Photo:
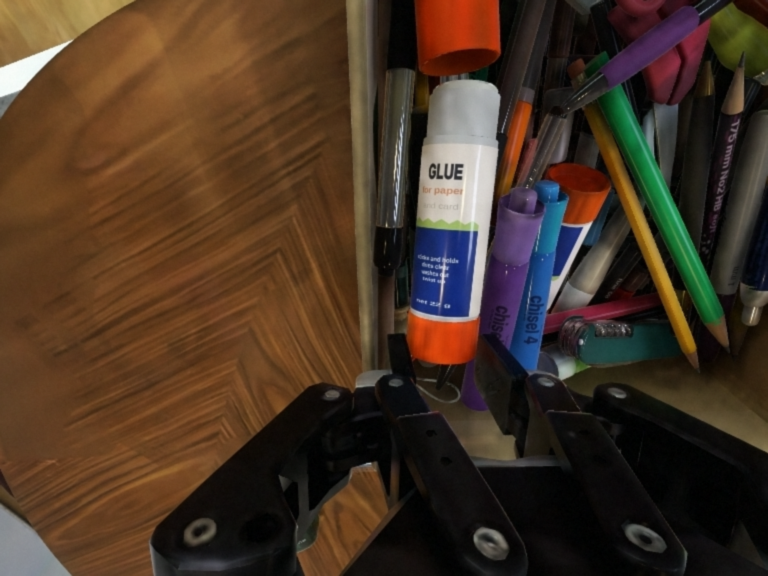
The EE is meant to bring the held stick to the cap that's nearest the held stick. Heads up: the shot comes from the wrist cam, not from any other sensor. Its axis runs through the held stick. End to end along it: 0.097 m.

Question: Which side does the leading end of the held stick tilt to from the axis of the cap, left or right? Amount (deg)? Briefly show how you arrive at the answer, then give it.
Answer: Leading end at (465, 88)
50 mm back along its center line: (453, 233)
If it were straight, that would be at (474, 233)
The difference has a component of 20.9 px left
At about 2.77 px/mm, that's 20.9 / 2.77 = 7.5 mm
Its rear end leans asin(7.5 / 50) = 9° that way, so its leading end points right
Answer: Right, 9°
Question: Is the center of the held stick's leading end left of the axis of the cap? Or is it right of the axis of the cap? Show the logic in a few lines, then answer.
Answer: Leading end at (465, 88), cap at (459, 63)
Gap along the axis ≈ 8.5 mm
Pushed straight in, it lands at (463, 62)
Its miss has a component of 4.6 px right
Scale that way ≈ 3.01 px/mm
Offset = 4.6 / 3.01 = 1.5 mm
Answer: Right
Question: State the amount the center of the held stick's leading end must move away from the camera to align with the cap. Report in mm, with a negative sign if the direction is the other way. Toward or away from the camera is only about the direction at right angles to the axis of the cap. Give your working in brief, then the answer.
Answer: Leading end at (465, 88), cap at (459, 63)
Gap along the axis ≈ 8.5 mm
Pushed straight in, it lands at (463, 62)
Its miss has a component of 0.2 px towards the camera
Scale that way ≈ 0.94 px/mm
Offset = 0.2 / 0.94 = 0.2 mm
Answer: +0.2
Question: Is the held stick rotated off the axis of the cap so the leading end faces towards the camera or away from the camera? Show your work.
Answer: If it were straight, the held stick would be seen about 76° from end-on
It's seen about 74° from end-on
Its rear end leans 76 - 74 = 2° towards the camera, so its leading end points away from the camera
Answer: Away
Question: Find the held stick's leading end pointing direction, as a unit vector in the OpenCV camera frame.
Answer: [0.05, -0.98, -0.17]
